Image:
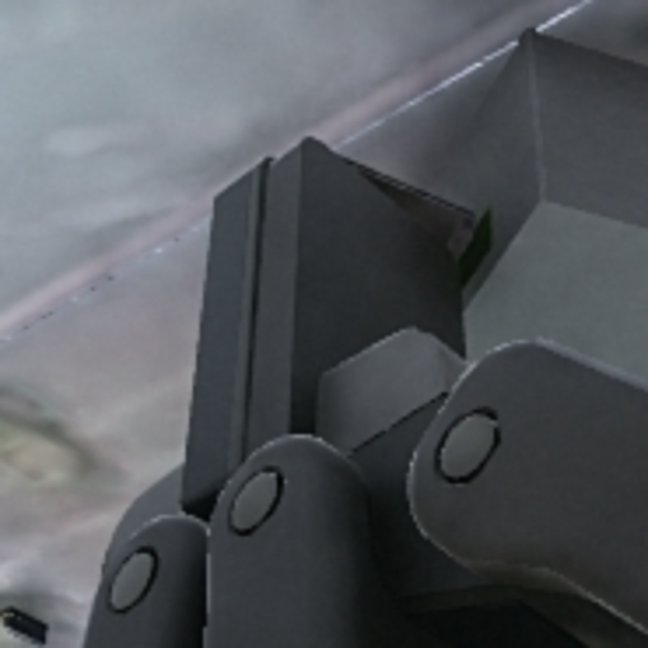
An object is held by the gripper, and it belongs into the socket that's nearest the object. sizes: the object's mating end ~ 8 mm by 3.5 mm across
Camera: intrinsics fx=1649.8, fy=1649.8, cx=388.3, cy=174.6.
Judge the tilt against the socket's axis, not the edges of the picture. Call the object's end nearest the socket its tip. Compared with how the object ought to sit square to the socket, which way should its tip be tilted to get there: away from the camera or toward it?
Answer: Away from the camera
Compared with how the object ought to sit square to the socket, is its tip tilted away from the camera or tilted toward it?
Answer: Toward it
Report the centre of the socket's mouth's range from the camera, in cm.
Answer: 16.3 cm
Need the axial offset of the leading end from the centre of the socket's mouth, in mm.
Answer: 3 mm
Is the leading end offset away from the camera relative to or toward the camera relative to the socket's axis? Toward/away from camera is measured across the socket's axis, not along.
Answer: toward
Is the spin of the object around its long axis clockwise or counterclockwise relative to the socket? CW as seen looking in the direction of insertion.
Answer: counterclockwise
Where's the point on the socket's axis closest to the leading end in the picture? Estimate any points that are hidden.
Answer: (446, 250)
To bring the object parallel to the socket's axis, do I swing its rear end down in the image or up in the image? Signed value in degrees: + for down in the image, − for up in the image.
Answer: 8.0
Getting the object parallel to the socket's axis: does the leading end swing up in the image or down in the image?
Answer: up
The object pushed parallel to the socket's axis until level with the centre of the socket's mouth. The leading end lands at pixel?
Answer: (482, 258)
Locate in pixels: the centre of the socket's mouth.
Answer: (470, 256)
